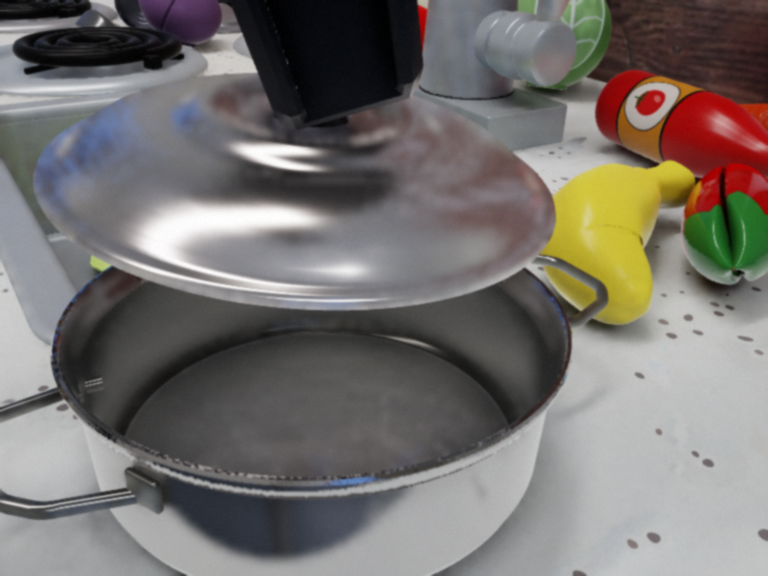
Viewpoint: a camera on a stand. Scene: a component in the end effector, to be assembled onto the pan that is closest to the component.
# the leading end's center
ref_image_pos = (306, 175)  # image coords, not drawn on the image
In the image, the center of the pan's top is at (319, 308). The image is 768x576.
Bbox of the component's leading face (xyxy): [34, 96, 553, 313]
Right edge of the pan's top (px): (563, 303)
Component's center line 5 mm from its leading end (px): (307, 152)
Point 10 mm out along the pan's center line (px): (318, 262)
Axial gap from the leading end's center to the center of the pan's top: 23 mm
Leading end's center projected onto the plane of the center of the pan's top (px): (308, 279)
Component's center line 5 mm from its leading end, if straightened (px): (305, 151)

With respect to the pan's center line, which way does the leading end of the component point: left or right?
Left

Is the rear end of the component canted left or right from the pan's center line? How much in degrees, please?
4.8° right

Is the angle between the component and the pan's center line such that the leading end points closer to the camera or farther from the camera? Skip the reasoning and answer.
Farther

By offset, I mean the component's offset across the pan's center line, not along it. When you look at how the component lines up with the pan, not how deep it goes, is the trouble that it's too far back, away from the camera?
Yes

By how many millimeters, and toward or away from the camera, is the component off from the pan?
12 mm away from the camera.
